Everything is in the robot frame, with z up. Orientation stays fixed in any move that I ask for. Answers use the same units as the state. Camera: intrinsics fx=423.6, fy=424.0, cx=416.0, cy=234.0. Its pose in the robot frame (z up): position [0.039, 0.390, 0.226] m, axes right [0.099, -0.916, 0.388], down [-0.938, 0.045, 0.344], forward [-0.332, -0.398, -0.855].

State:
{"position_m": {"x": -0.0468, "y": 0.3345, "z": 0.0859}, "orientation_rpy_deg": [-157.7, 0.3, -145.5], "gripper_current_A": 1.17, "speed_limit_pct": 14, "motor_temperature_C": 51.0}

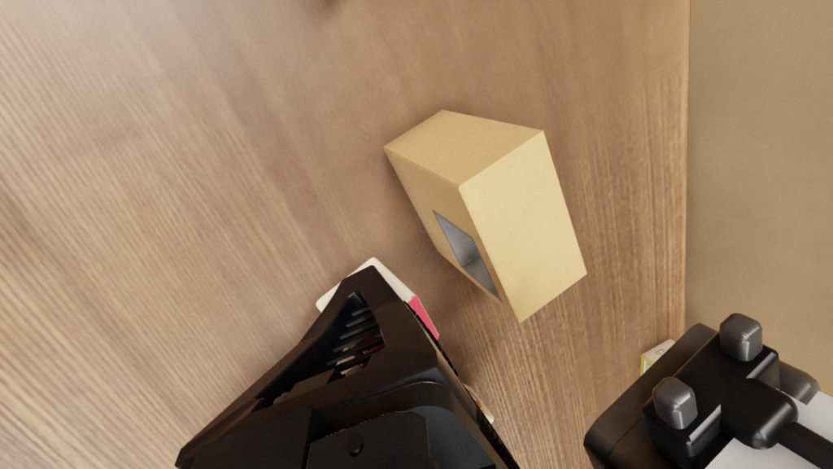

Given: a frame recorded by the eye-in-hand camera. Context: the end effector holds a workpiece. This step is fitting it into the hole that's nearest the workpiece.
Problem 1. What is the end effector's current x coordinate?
-0.0468
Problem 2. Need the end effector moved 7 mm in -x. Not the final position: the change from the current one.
{"x": -0.0070, "y": 0.0000, "z": 0.0000}
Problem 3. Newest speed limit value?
14%
